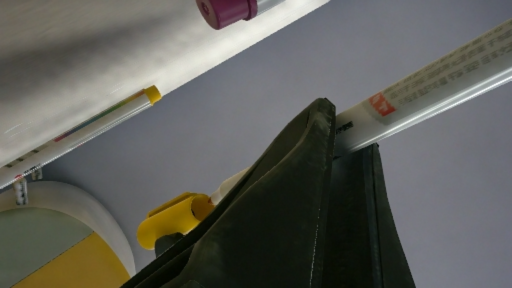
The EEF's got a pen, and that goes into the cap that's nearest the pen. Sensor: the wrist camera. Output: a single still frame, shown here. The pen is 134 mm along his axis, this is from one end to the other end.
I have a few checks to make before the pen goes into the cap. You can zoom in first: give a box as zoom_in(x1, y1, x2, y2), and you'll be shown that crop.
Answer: zoom_in(160, 160, 260, 260)
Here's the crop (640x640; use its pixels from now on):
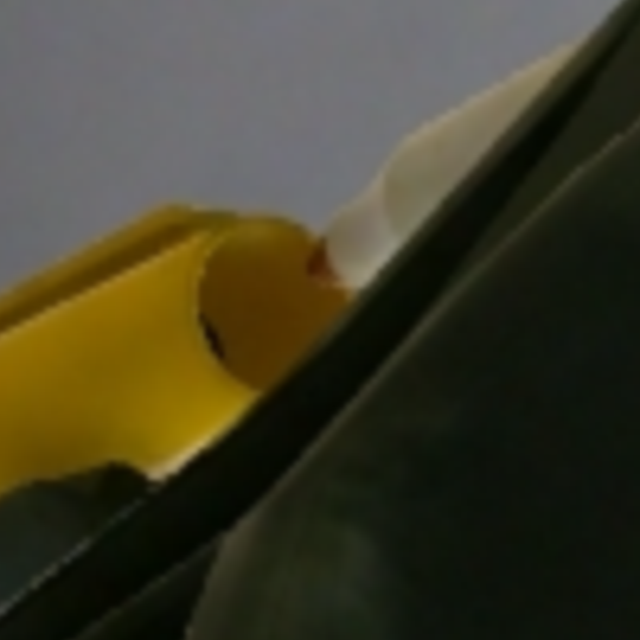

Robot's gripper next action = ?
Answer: Shift the pen 3 mm towards the camera. Then guide it straight in.

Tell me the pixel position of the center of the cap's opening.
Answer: (274, 310)

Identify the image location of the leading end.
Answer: (313, 270)

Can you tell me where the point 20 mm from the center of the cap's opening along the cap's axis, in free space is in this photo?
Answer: (481, 206)

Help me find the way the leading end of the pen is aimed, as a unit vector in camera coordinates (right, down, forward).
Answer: [-0.58, 0.34, 0.74]

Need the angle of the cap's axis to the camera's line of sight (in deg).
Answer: 34°

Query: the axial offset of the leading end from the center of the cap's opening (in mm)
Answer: 1 mm

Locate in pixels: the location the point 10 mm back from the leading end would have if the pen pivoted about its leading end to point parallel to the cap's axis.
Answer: (413, 219)

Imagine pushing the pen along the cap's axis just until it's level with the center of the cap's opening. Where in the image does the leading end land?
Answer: (305, 274)
